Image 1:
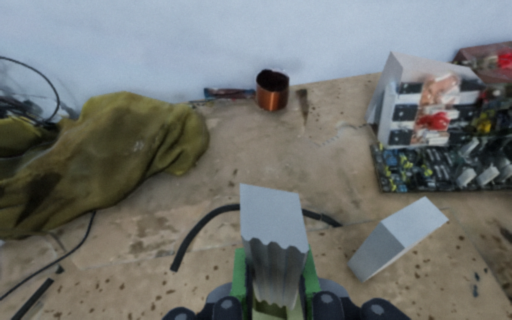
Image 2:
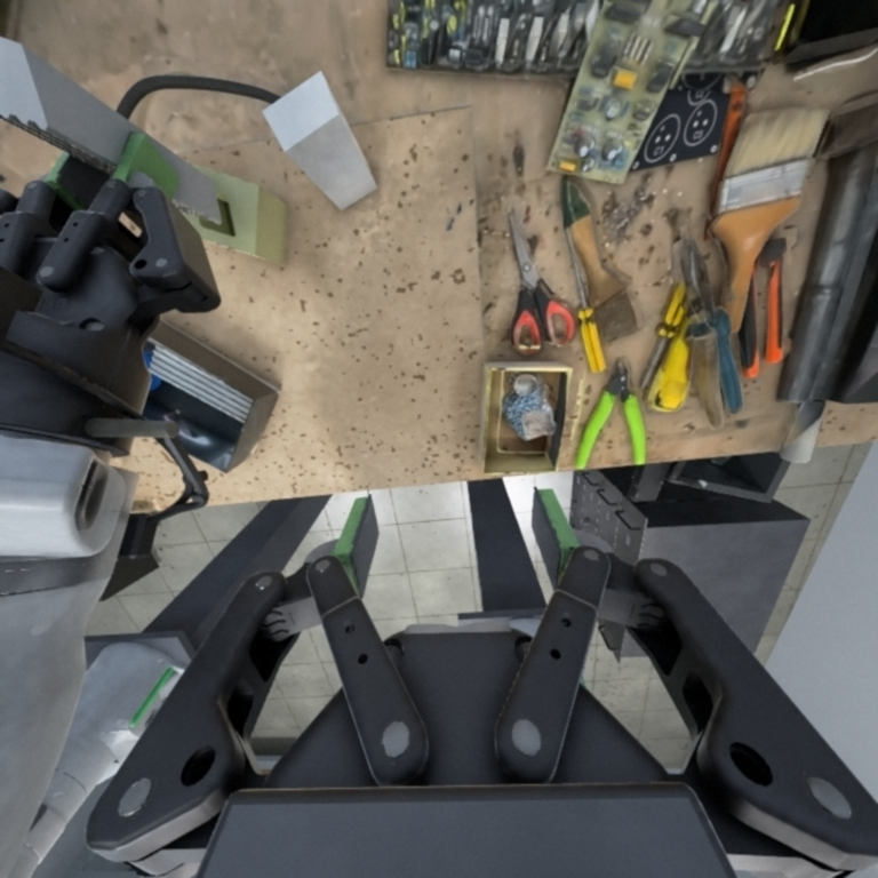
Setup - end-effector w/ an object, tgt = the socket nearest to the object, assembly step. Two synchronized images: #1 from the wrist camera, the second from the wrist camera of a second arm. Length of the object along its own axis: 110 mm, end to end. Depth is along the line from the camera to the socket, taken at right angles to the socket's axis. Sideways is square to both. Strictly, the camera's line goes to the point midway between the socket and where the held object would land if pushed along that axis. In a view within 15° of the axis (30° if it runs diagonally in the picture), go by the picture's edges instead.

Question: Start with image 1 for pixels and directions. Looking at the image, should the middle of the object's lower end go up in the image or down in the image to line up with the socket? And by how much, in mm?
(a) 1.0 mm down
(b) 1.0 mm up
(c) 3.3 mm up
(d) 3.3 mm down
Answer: d

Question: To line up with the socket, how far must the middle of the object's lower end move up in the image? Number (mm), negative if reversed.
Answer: -3.3

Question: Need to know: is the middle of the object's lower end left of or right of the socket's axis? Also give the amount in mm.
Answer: 3.7 mm right

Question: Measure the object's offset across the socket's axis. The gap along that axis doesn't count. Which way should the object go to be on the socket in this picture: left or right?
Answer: left

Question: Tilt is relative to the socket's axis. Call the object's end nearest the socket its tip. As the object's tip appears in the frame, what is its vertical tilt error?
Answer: Tip tilted down
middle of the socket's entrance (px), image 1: (268, 294)
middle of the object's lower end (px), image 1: (272, 285)
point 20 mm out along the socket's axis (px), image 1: (268, 289)
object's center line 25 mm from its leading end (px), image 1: (272, 274)
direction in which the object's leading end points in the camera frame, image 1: [0.06, 0.65, 0.76]
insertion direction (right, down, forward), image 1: [0.07, 0.59, 0.80]
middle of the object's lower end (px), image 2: (198, 197)
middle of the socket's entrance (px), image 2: (213, 211)
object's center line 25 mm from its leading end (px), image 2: (170, 180)
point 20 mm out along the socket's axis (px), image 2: (194, 202)
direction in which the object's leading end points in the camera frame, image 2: [0.01, -0.30, 0.96]
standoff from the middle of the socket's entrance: 19.5 mm
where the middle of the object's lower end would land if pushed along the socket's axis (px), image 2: (216, 206)
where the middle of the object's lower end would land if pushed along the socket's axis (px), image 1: (273, 289)
